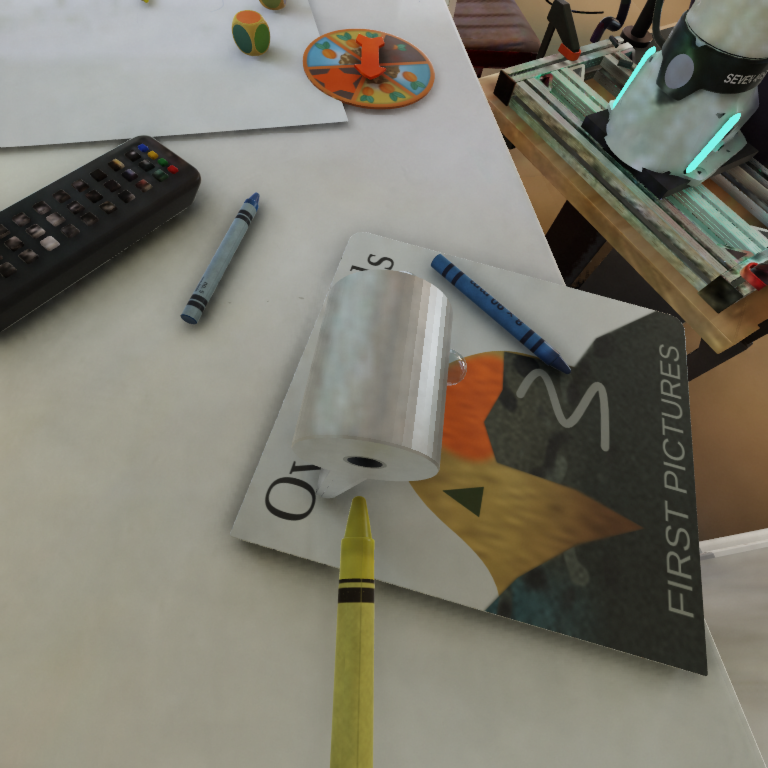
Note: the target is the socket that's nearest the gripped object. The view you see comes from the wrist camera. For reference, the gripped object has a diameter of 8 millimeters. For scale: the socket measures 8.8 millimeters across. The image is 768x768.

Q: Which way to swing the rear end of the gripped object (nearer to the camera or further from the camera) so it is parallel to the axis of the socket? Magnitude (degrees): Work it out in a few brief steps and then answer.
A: If it were straight, the gripped object would be seen about 81° from end-on
It's seen about 75° from end-on
Its rear end leans 81 - 75 = 6° nearer to the camera, so its leading end points further from the camera
Answer: 6° further
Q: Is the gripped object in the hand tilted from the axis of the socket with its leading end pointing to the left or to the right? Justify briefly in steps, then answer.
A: Leading end at (359, 496)
30 mm back along its center line: (355, 638)
If it were straight, that would be at (335, 636)
The difference has a component of 19.2 px to the right
At about 4.69 px/mm, that's 19.2 / 4.69 = 4.1 mm
Its rear end leans asin(4.1 / 30) = 8° that way, so its leading end points to the left
Answer: left
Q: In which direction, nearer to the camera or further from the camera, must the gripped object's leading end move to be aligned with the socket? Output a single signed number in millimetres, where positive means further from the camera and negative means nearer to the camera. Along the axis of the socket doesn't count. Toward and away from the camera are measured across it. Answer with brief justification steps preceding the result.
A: Leading end at (359, 496), socket at (364, 462)
Gap along the axis ≈ 7.5 mm
Pushed straight in, it lands at (364, 466)
Its miss has a component of 4.1 px further from the camera
Scale that way ≈ 0.97 px/mm
Offset = 4.1 / 0.97 = 4.2 mm
Answer: -4.2
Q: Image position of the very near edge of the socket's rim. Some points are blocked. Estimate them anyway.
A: (365, 457)
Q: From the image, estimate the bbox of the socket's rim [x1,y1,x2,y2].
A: [347, 457, 382, 467]
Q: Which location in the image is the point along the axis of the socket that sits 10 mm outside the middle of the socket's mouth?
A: (357, 504)
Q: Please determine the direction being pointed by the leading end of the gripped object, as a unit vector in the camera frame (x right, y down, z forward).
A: [0.00, -0.86, 0.51]
